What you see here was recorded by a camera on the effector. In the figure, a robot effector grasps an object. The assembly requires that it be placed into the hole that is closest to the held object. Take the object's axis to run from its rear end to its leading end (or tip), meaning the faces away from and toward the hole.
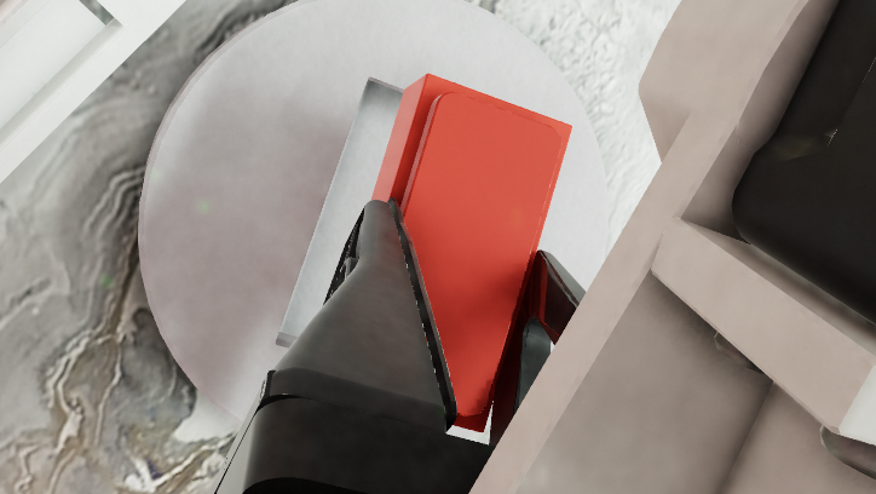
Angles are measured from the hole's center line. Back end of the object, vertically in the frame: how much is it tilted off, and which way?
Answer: 10°, up
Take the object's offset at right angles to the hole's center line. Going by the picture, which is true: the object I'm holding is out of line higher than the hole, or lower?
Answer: higher
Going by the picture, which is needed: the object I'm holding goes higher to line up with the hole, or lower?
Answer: lower
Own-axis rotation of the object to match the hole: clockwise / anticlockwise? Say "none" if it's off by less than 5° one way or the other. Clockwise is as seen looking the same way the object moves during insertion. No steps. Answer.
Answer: none
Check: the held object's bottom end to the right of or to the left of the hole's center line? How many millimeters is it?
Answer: 1.6 mm right
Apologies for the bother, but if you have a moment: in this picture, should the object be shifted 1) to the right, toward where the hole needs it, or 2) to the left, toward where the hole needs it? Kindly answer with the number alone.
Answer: 2
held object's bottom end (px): [431, 253]
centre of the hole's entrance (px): [390, 234]
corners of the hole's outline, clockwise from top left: [368, 75], [503, 127], [410, 381], [274, 344]
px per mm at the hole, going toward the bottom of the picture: 4.0
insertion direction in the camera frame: [-0.27, -0.18, 0.94]
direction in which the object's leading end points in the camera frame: [-0.24, -0.01, 0.97]
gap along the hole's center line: 30.6 mm
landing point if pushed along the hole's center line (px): [396, 228]
